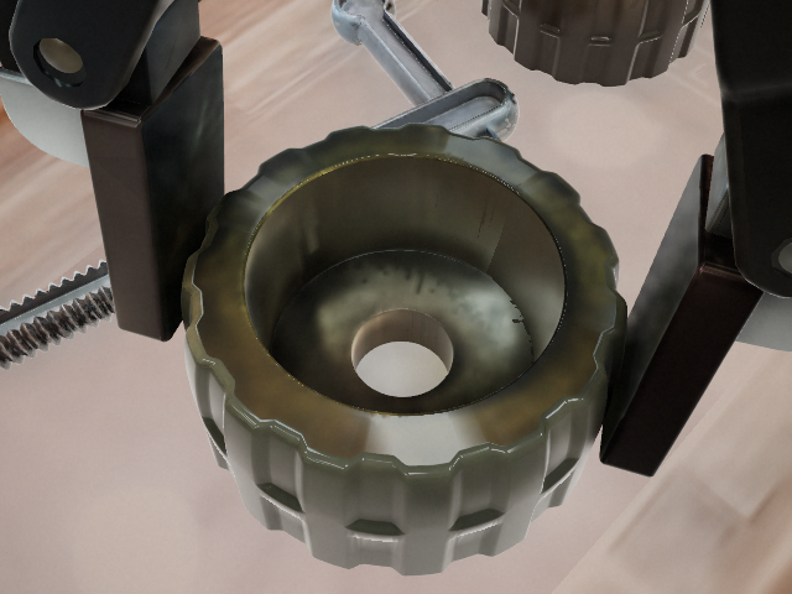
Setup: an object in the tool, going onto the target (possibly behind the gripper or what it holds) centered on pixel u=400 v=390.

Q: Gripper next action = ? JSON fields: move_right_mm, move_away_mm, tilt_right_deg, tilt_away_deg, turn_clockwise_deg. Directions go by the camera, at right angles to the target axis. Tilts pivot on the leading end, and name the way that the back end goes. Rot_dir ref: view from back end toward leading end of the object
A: {"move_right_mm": 0.0, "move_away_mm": 0.5, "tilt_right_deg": 1, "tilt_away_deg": -5, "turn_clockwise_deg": 0}
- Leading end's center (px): (401, 385)
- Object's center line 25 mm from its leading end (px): (404, 291)
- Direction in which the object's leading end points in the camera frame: [-0.01, 0.58, 0.81]
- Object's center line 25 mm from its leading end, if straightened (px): (406, 303)
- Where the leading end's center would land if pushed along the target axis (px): (400, 393)
